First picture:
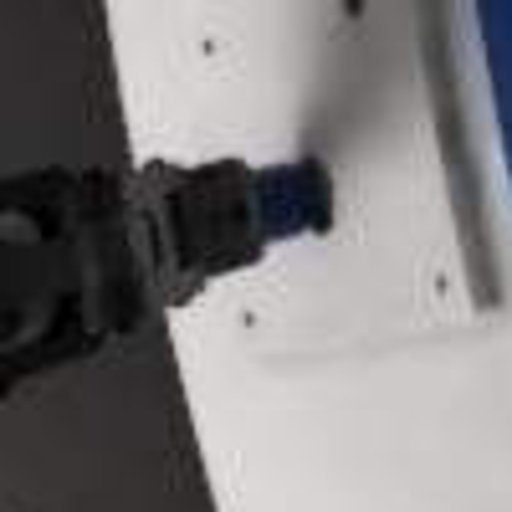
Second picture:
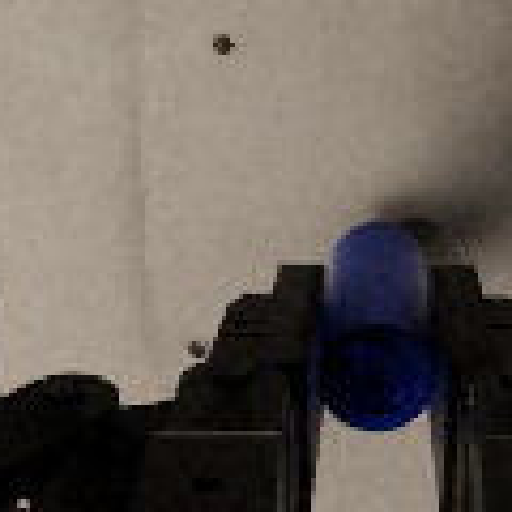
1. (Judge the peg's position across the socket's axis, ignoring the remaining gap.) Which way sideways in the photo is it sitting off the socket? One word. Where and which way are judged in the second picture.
left
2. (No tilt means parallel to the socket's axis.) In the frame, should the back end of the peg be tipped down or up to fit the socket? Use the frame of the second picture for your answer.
down
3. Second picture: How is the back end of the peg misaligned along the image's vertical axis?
Tilted up
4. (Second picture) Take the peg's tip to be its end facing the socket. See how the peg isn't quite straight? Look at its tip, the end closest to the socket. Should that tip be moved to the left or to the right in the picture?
Right
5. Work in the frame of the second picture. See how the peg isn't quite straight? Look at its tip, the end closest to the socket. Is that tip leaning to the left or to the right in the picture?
Left
